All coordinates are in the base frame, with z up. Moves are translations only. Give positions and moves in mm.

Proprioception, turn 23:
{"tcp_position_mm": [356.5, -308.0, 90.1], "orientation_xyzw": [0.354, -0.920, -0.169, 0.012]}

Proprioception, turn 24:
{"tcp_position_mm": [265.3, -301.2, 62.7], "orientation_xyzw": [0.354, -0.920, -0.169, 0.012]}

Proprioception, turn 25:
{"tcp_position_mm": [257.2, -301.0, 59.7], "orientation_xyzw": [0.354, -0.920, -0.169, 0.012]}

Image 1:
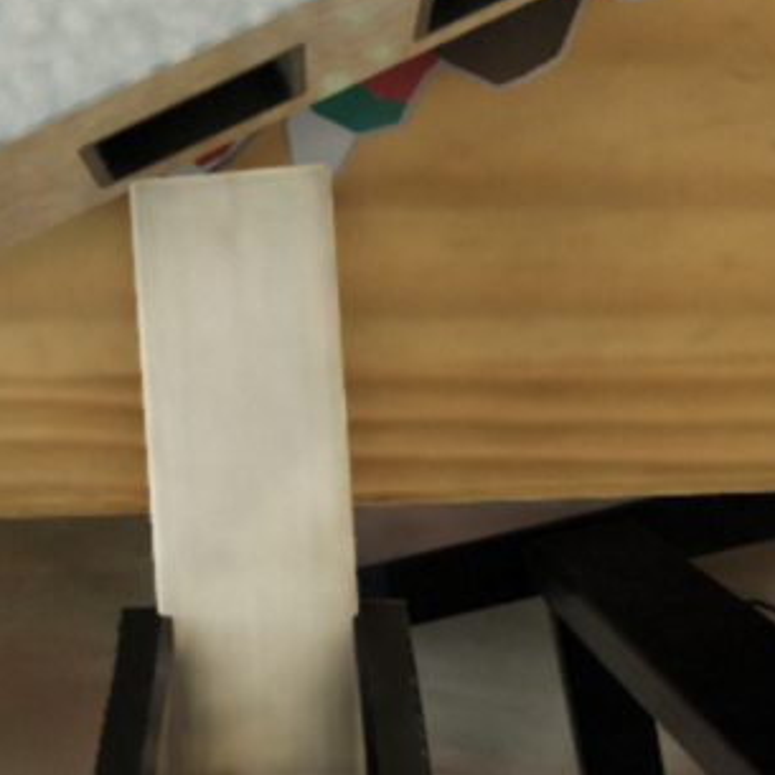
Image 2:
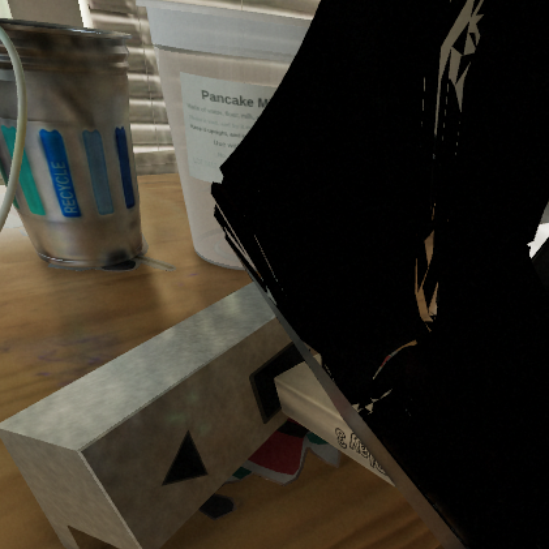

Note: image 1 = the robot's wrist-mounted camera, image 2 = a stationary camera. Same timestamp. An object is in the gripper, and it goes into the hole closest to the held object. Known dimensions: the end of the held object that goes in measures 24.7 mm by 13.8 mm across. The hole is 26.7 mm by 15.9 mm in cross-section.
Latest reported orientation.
[0.354, -0.920, -0.169, 0.012]

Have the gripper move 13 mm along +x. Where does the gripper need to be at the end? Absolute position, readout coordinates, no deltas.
[270.2, -301.0, 59.7]
